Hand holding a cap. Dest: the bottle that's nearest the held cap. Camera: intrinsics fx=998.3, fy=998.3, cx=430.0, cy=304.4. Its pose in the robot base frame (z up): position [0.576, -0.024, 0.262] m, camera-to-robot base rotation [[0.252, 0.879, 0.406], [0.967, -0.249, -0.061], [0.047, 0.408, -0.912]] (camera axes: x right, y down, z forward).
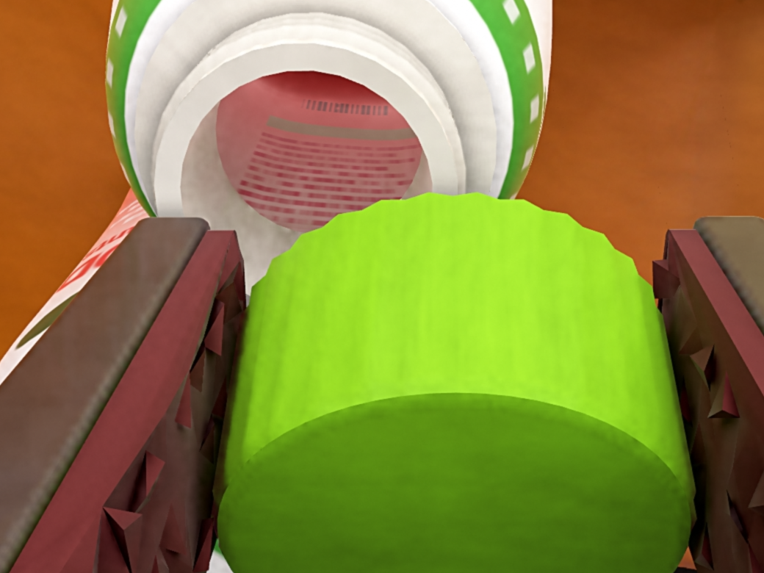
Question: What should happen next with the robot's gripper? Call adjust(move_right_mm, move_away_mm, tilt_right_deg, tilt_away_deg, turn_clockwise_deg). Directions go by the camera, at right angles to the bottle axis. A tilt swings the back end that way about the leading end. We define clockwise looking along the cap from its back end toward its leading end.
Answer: adjust(-11.3, -8.5, 2, -20, 0)

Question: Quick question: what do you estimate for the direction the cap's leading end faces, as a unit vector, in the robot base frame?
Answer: [-0.32, 0.13, -0.94]

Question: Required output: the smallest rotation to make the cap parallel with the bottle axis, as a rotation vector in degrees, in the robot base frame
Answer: [-8, -19, 0]

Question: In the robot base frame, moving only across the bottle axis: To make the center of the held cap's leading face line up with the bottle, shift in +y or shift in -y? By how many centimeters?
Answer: -y, 0.84 cm

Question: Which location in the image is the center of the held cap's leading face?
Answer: [450, 359]

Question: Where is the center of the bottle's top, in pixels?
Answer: [307, 196]

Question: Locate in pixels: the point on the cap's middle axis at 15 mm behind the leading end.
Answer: [453, 531]

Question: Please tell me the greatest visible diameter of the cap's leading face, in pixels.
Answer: 424 px

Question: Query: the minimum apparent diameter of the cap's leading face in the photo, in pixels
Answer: 290 px

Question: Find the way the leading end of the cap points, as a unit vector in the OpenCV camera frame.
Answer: [0.00, -0.70, 0.72]

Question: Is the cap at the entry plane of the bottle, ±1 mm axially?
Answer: No

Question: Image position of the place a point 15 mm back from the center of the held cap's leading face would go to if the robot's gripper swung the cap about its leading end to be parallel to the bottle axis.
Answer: [466, 471]

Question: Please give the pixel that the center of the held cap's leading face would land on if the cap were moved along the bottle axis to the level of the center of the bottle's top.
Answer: [441, 293]
